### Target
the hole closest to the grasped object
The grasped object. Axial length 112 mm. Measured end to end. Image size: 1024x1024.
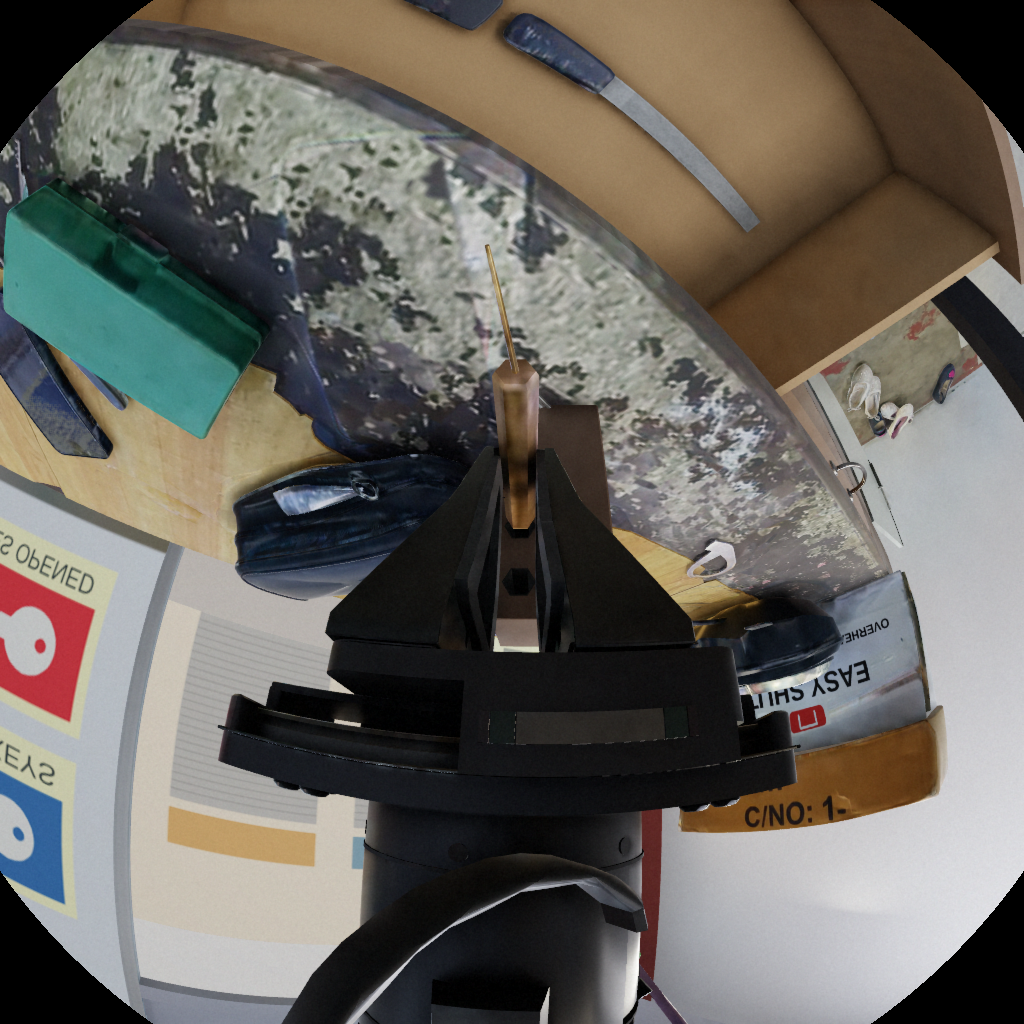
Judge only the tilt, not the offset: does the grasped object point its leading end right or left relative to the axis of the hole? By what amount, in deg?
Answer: Left, 1°
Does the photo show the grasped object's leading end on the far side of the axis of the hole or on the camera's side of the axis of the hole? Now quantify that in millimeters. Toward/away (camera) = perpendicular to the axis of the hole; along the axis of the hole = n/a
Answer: Camera's side, 2.4 mm
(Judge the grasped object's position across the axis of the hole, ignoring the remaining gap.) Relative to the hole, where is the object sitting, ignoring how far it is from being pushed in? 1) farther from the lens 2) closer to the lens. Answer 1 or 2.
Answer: 2
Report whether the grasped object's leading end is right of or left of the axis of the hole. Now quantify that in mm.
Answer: Right, 0.3 mm
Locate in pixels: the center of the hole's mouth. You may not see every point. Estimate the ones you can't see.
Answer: (520, 526)
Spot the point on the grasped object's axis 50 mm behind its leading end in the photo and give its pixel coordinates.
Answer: (516, 441)
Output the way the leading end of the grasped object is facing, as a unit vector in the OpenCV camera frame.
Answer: [0.04, 0.45, 0.89]
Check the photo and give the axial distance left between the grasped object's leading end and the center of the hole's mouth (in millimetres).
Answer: 9.9 mm
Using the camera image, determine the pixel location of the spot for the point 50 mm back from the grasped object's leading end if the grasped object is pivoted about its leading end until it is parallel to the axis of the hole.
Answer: (513, 431)
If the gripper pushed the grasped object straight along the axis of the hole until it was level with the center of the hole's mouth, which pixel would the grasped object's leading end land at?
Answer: (521, 531)
